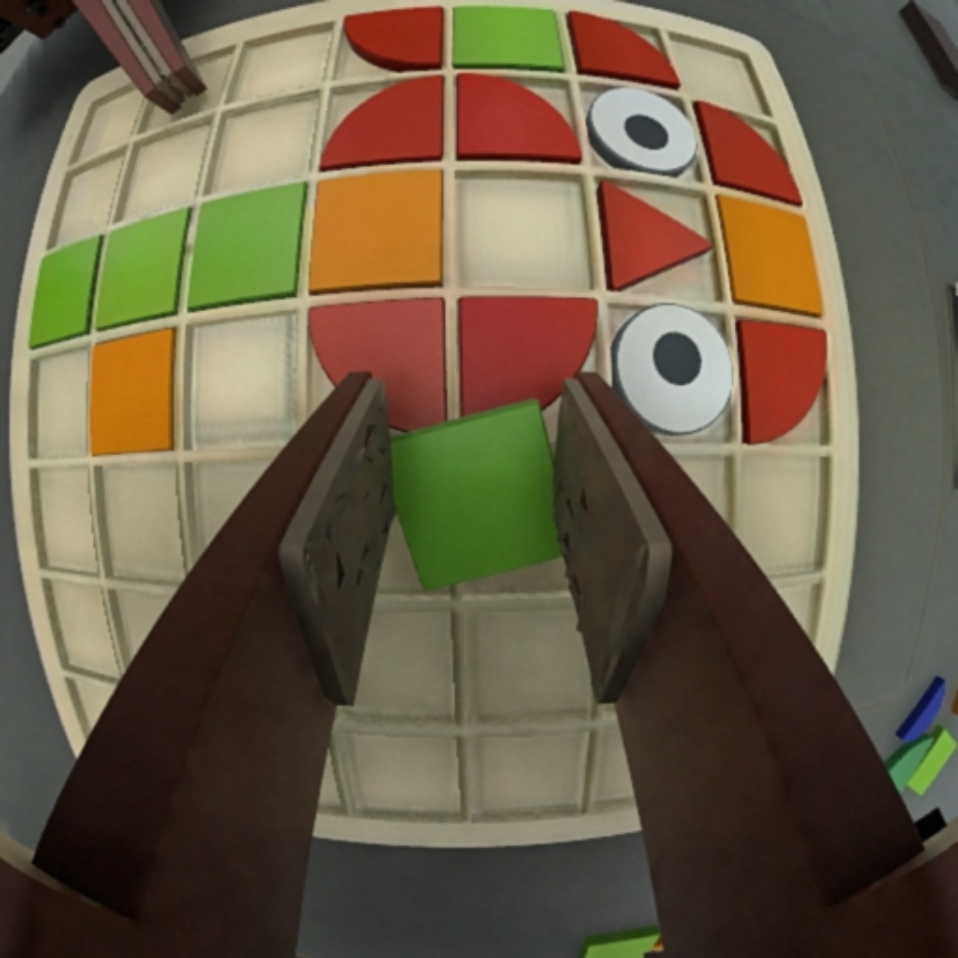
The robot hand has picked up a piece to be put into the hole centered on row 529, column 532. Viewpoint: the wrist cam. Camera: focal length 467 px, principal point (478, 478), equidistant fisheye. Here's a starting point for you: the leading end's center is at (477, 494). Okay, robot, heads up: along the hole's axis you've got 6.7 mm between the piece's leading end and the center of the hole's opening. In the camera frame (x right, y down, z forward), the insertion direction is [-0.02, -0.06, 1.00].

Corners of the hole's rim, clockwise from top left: (458, 455), (602, 454), (599, 595), (461, 601)
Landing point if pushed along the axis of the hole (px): (477, 490)

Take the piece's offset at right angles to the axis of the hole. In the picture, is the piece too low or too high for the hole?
It's too high in the picture.

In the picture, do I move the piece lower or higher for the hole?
Move it lower in the picture.

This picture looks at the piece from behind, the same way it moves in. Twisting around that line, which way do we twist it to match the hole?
Clockwise.

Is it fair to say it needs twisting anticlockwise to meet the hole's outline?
No

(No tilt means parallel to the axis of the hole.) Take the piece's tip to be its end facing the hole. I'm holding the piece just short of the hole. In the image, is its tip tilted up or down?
Up
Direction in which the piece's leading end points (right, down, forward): [-0.02, -0.25, 0.97]
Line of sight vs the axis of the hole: 12 deg
